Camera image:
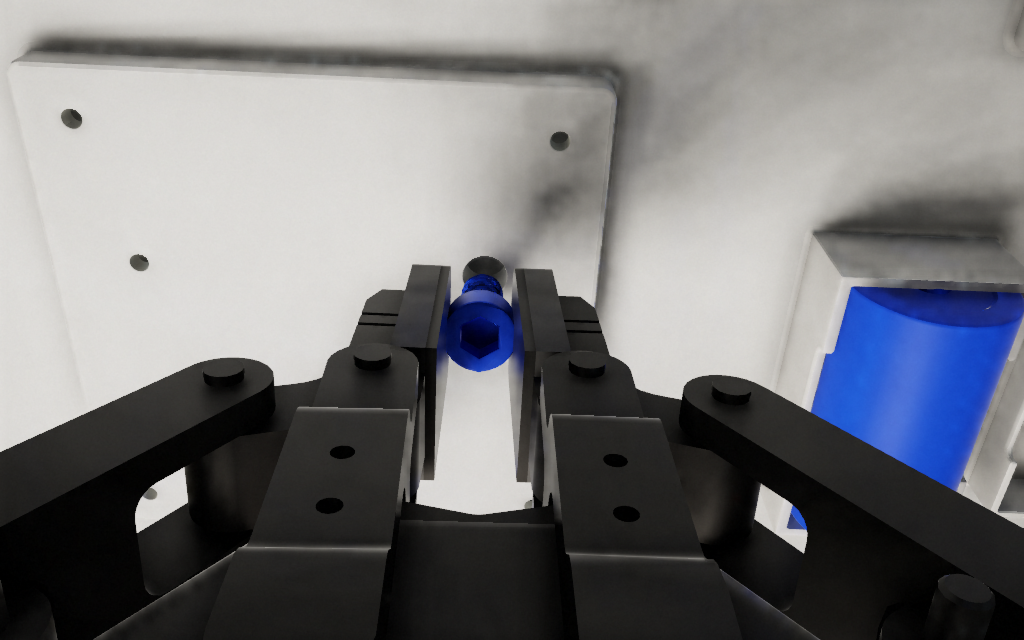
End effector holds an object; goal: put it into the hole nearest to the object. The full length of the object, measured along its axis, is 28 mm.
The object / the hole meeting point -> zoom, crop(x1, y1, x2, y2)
crop(410, 180, 640, 410)
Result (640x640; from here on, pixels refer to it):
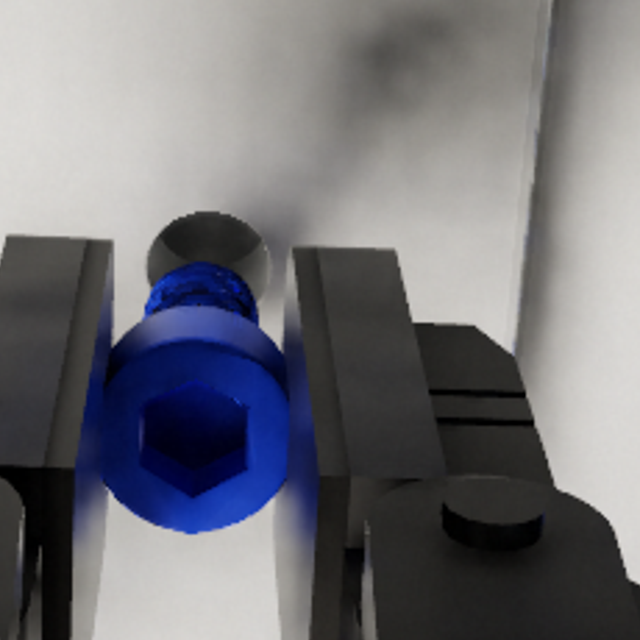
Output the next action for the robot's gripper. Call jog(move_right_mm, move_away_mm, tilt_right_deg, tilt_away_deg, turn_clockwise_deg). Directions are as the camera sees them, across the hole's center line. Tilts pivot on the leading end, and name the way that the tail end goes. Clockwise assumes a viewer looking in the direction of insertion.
jog(0.3, -2.2, 0, 13, 0)
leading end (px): (201, 315)
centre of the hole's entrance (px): (208, 268)
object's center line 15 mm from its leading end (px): (197, 375)
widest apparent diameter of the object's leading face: 115 px
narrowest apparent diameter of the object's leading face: 109 px
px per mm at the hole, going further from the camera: 12.1
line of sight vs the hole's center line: 27.7°
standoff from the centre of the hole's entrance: 3.1 mm
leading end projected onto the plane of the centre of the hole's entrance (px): (202, 295)
